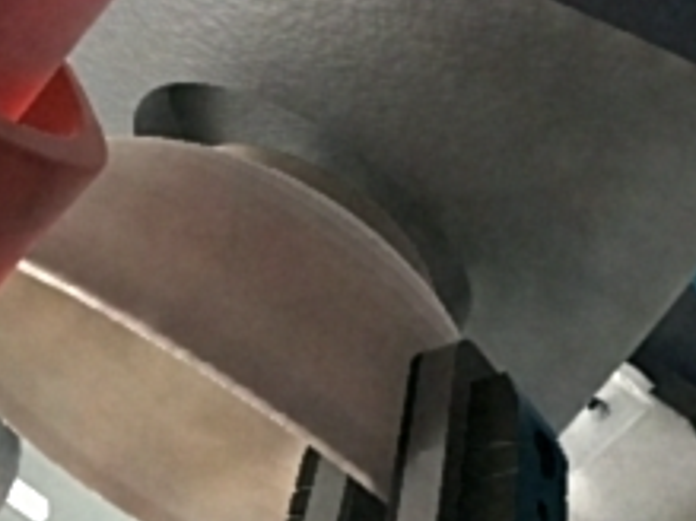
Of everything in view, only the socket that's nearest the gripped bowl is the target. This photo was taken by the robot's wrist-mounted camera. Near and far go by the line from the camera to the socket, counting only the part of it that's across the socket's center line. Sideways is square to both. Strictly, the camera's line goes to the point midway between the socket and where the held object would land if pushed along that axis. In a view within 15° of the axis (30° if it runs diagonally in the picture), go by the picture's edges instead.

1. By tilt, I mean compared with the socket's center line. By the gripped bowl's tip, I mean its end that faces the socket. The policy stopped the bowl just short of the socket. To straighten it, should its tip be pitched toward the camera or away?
Its tip should be pitched toward the camera.
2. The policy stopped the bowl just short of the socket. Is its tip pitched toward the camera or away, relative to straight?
Its tip is pitched away from the camera.
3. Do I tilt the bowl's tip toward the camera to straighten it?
Yes.
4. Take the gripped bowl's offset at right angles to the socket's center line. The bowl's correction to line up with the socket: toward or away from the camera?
Away
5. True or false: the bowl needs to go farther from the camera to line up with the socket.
True
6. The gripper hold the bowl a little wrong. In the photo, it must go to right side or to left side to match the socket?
Left side
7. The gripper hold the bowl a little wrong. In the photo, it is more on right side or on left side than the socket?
Right side
